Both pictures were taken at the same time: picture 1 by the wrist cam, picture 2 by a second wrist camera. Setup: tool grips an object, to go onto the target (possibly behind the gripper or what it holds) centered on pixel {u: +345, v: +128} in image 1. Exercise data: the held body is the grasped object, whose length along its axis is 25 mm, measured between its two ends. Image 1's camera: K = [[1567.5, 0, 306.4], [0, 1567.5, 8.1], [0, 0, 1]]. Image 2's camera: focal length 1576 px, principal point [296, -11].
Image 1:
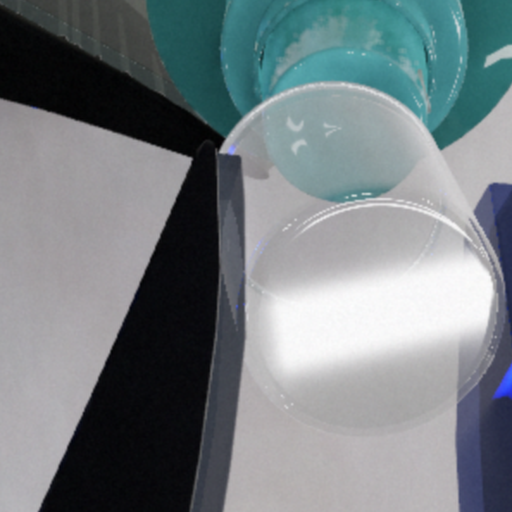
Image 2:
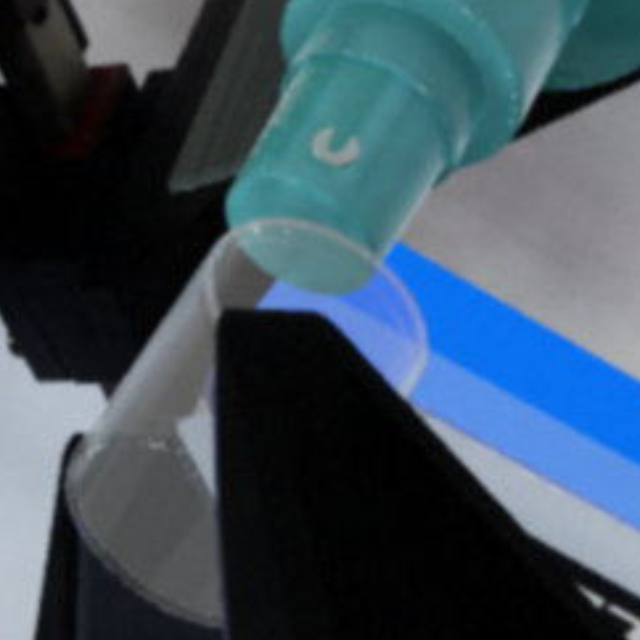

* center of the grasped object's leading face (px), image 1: [328, 197]
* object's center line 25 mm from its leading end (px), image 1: [373, 315]
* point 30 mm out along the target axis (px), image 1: [343, 279]
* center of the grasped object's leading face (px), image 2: [314, 314]
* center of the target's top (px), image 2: [297, 239]
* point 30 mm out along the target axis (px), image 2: [124, 531]
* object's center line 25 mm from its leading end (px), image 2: [175, 536]
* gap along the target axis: 0.44 cm
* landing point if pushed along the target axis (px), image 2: [335, 276]
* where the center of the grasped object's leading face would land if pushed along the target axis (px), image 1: [328, 177]

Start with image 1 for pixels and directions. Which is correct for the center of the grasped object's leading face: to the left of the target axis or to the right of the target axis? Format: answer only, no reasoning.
left

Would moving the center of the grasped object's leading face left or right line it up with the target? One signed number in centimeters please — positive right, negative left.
0.13

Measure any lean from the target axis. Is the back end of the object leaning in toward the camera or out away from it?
toward

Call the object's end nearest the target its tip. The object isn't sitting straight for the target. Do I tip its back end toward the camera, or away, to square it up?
Away

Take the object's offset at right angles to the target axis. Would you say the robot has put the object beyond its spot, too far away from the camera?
Yes

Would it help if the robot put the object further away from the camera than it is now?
No

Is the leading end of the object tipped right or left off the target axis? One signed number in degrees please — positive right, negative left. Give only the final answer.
-8

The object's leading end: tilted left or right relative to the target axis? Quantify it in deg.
left, 8°

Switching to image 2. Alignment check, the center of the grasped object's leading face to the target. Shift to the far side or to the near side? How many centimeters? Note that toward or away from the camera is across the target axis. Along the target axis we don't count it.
near side, 0.19 cm
